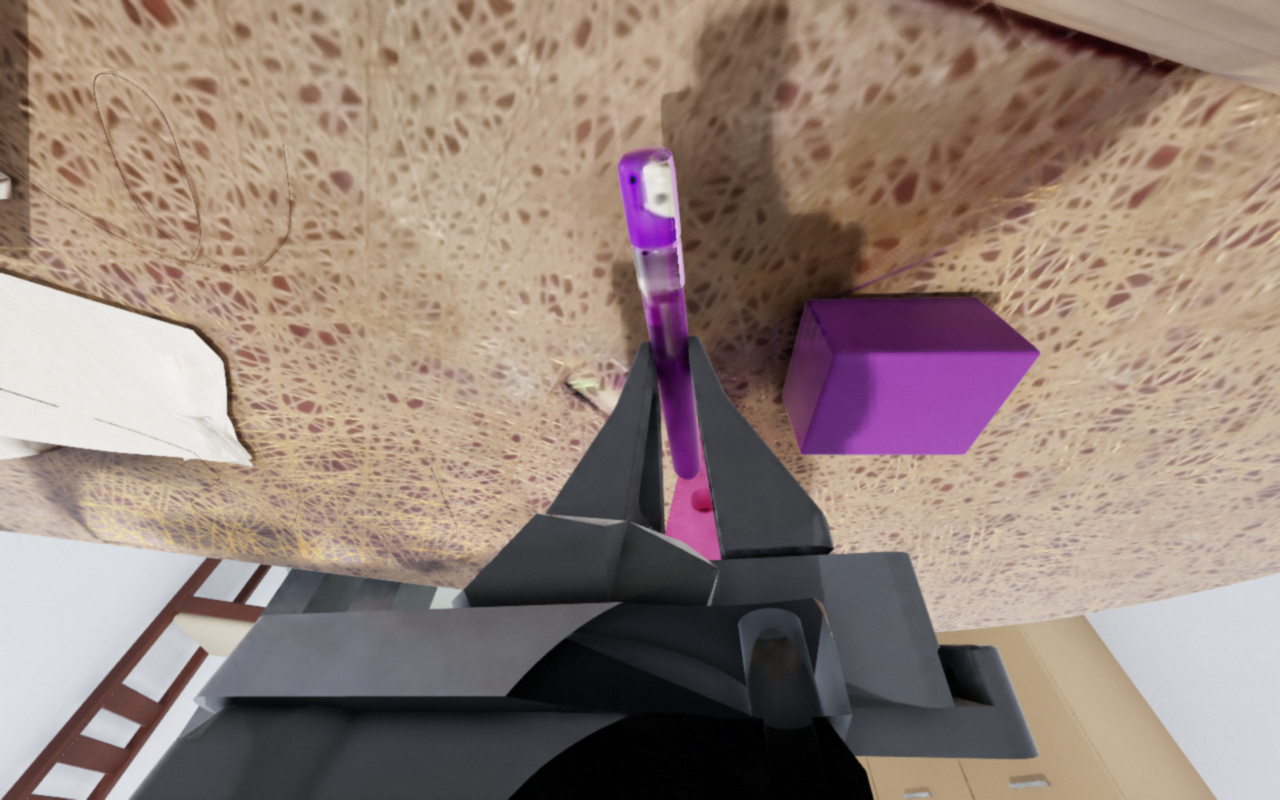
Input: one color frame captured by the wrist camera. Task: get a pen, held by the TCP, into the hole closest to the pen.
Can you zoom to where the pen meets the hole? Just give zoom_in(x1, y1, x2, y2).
zoom_in(580, 360, 770, 550)
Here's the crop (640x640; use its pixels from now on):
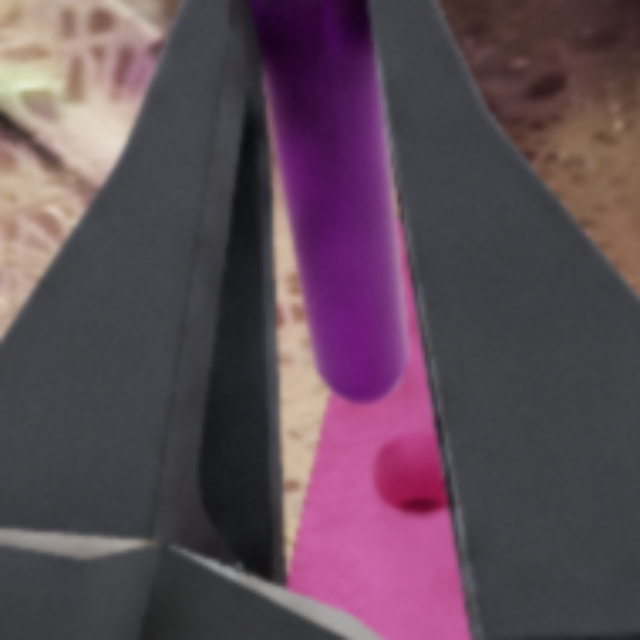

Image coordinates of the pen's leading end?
x=363, y=370

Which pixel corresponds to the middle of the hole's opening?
x=418, y=472

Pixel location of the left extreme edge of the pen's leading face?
x=320, y=374

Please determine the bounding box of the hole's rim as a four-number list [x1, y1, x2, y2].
[371, 432, 466, 513]

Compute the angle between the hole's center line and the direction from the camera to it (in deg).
34

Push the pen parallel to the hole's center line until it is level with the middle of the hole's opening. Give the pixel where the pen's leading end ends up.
x=380, y=495

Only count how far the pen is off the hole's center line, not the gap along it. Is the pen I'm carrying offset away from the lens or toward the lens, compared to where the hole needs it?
It's offset toward the lens.

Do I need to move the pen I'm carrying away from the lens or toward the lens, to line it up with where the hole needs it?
I need to move it away from the lens.

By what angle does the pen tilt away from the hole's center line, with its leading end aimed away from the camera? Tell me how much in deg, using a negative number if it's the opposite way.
3
